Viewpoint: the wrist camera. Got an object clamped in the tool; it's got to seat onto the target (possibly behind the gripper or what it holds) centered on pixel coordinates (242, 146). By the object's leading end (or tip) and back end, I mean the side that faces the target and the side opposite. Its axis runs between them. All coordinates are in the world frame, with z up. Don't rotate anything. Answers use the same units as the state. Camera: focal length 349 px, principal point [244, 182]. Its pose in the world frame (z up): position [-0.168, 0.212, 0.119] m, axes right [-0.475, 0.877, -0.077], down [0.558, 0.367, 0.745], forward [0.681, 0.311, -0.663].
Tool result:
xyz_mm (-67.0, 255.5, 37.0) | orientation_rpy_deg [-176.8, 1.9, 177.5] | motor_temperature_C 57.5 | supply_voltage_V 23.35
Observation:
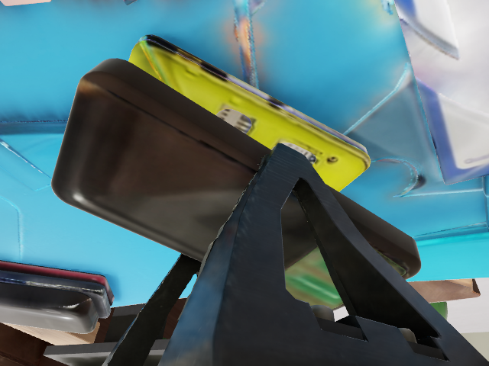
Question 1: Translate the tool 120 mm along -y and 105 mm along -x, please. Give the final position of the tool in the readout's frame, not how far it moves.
(-172.0, 135.5, 37.0)
